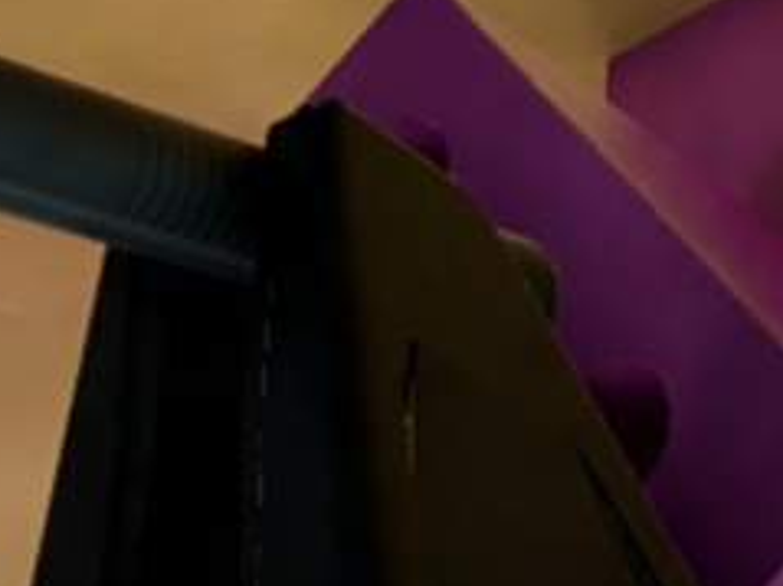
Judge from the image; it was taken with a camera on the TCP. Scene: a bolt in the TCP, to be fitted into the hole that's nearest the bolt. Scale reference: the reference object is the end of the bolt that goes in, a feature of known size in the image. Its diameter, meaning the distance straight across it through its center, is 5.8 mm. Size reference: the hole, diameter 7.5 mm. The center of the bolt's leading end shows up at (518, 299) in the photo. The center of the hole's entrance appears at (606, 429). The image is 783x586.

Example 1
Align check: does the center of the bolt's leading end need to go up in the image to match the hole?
No
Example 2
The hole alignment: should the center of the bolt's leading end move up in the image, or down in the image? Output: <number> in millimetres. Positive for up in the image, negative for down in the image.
-3
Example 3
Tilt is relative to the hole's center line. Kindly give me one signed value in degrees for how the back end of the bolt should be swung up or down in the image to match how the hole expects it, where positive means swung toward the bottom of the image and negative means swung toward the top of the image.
-8°
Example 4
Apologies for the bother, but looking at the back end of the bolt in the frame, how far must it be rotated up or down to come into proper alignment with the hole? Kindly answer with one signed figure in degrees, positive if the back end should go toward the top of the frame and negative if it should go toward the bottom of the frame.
+8°
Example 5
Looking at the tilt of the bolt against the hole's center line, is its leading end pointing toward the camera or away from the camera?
Away
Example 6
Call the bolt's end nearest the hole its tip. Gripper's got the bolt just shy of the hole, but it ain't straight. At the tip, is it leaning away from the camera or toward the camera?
Away
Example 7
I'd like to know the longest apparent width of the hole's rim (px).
154
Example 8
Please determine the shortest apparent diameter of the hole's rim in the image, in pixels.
120
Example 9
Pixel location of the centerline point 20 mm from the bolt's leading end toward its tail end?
(257, 215)
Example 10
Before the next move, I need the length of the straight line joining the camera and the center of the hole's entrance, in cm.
14.8 cm
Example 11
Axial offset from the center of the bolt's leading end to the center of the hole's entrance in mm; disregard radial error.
11 mm
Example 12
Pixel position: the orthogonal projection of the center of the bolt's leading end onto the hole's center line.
(492, 363)
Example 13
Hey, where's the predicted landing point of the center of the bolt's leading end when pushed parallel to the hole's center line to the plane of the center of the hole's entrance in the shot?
(630, 367)
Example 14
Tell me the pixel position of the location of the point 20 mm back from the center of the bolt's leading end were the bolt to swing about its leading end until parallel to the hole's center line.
(272, 147)
